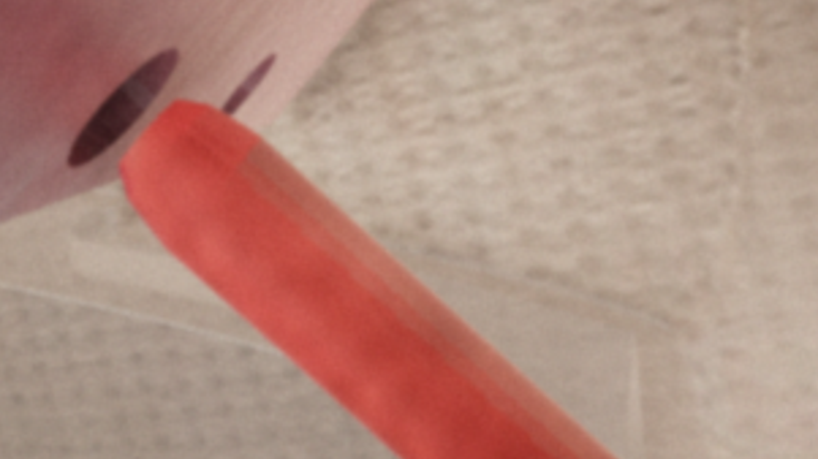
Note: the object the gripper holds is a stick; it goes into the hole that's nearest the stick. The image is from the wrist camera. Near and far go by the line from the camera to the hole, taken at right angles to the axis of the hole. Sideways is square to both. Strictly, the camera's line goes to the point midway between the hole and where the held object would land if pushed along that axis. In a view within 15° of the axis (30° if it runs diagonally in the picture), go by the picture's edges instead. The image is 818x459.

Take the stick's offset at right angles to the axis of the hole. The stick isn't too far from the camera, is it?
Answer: Yes, it is.

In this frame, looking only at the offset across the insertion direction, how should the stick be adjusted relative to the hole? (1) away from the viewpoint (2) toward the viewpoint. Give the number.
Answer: 2

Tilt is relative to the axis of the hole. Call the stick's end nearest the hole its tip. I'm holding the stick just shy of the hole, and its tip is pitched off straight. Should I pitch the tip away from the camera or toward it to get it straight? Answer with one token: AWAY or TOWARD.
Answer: AWAY

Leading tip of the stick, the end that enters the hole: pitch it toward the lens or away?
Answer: Away

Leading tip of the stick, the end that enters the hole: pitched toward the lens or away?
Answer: Toward the lens
